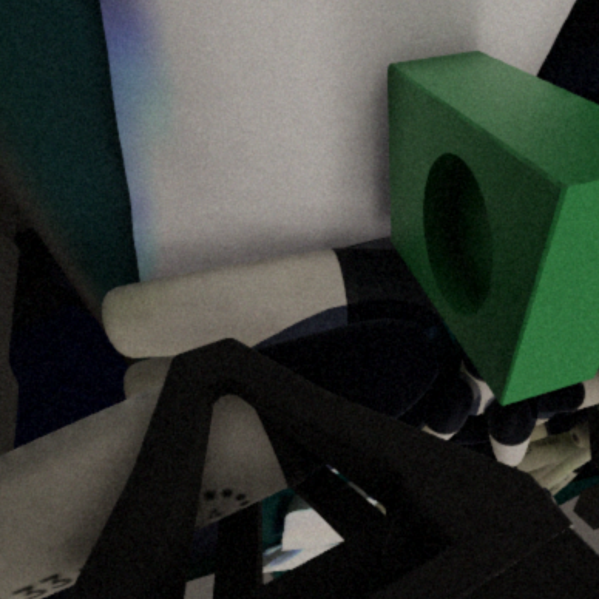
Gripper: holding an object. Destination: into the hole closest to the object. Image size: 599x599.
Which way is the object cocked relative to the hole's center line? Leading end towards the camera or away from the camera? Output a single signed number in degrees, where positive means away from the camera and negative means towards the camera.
11
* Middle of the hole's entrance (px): x=452, y=240
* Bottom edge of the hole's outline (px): x=468, y=316
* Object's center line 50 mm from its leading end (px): x=278, y=413
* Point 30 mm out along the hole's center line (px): x=342, y=265
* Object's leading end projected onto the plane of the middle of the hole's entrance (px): x=454, y=339
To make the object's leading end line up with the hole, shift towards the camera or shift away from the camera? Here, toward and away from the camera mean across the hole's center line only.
Towards
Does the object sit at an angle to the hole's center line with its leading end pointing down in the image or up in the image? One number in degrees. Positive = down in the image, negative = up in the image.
-7
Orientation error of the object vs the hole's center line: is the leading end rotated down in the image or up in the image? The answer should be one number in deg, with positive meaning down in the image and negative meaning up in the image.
-7
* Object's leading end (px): x=433, y=345
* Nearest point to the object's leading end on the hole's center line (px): x=428, y=245
